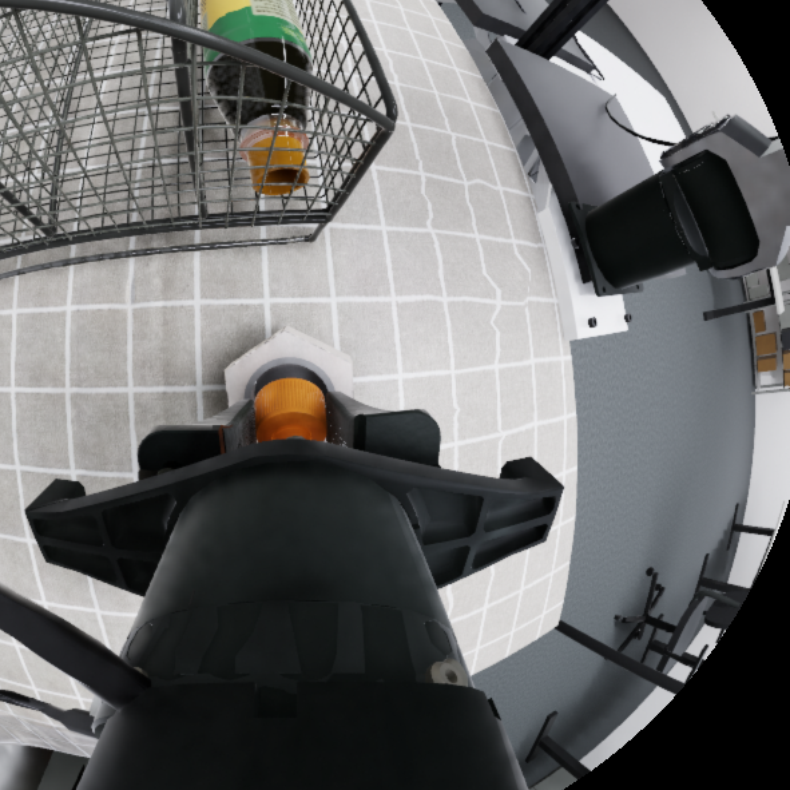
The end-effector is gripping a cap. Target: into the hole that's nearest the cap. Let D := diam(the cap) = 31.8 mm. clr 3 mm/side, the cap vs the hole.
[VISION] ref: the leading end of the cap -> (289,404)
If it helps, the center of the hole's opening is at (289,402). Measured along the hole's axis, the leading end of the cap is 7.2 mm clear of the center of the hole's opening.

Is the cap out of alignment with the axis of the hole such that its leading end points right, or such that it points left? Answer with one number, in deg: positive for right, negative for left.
-12

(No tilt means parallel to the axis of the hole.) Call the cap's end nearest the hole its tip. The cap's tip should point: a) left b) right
b

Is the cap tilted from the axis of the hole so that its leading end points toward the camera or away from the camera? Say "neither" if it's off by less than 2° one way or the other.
Toward

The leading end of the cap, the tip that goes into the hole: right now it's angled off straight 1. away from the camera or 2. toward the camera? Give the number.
2

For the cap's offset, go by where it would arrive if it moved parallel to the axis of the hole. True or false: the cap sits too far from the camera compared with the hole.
False

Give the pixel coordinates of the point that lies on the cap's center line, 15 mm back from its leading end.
(291,428)

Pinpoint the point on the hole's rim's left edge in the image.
(251,393)

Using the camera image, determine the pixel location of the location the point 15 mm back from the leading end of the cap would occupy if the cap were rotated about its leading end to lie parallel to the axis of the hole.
(286,416)
